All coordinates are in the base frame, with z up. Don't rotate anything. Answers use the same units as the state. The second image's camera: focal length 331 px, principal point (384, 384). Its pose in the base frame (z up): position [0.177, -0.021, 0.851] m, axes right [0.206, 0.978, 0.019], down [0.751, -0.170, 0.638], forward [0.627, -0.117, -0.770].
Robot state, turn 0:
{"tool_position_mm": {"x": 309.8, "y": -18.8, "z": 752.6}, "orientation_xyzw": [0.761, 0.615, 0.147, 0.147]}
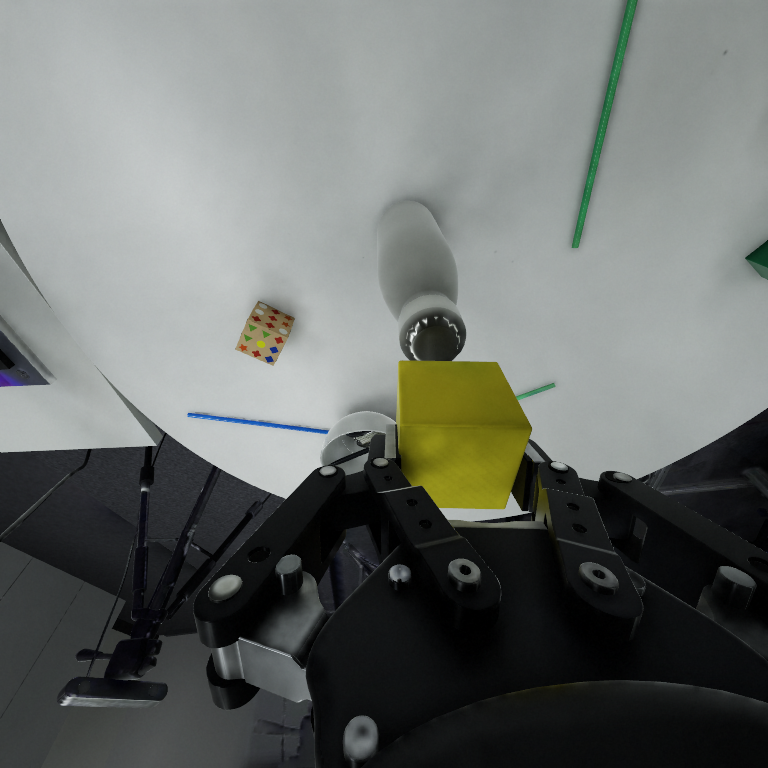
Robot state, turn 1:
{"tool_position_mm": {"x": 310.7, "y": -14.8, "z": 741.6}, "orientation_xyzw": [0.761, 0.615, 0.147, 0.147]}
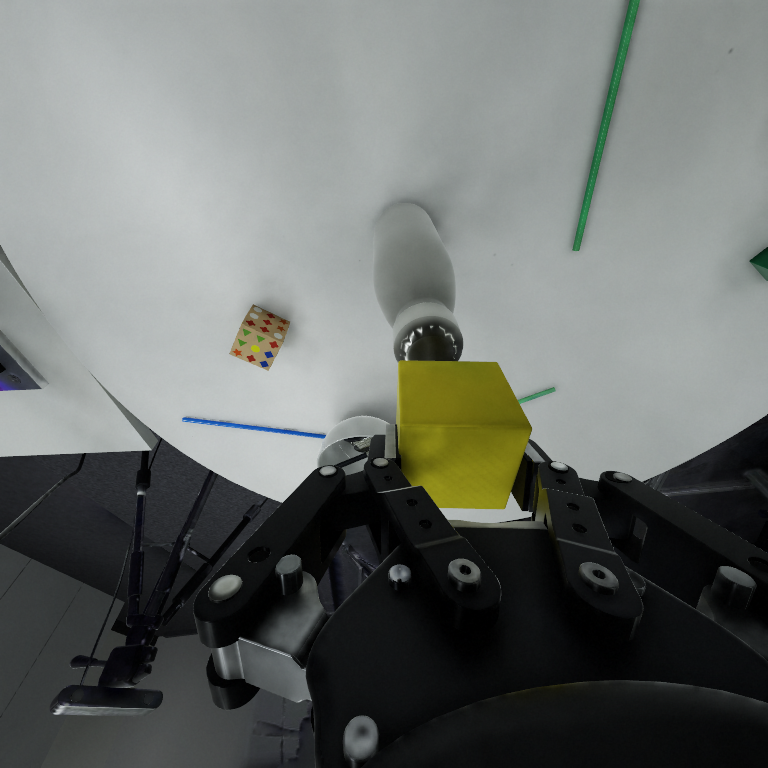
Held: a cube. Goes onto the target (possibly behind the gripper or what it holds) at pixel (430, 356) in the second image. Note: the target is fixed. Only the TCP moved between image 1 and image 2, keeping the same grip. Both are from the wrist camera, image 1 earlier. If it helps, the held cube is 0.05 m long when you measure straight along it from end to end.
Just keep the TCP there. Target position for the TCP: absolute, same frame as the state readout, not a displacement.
{"x": 310.7, "y": -14.8, "z": 741.6}
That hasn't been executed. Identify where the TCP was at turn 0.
{"x": 309.8, "y": -18.8, "z": 752.6}
